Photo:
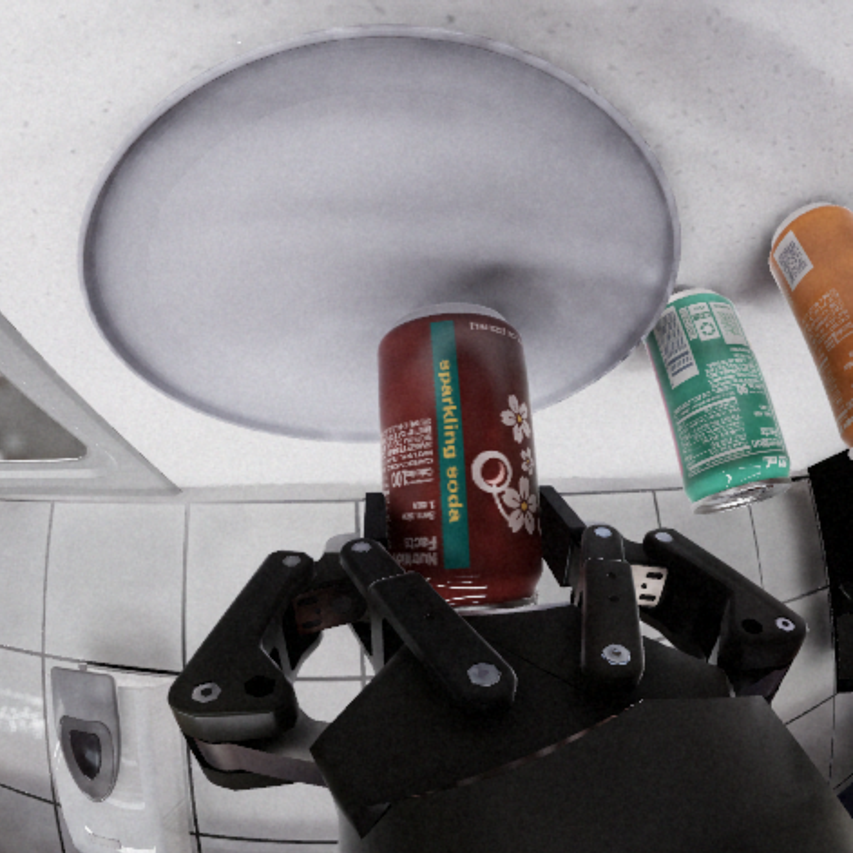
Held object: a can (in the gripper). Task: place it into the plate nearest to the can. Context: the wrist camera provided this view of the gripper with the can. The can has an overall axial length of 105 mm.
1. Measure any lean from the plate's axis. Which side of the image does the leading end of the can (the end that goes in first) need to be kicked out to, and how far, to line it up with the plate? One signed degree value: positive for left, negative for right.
2°
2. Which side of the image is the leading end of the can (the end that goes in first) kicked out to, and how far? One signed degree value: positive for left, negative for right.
-2°
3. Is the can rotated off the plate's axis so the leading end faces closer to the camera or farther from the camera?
Closer
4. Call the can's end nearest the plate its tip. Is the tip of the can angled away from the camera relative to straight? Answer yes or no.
no
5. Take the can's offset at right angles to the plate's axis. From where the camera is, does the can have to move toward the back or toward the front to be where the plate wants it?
back
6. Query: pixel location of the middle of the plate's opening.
(383, 331)
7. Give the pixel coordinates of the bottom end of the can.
(448, 329)
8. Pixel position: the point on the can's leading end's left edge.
(389, 332)
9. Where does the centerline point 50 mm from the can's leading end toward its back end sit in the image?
(457, 452)
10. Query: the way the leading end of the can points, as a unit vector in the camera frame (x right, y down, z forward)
[-0.03, -0.99, 0.16]
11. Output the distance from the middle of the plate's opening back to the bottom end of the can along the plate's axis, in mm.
13 mm
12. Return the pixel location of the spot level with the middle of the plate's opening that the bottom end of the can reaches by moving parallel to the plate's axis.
(445, 304)
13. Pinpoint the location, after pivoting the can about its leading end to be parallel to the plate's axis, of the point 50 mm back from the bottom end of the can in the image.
(462, 446)
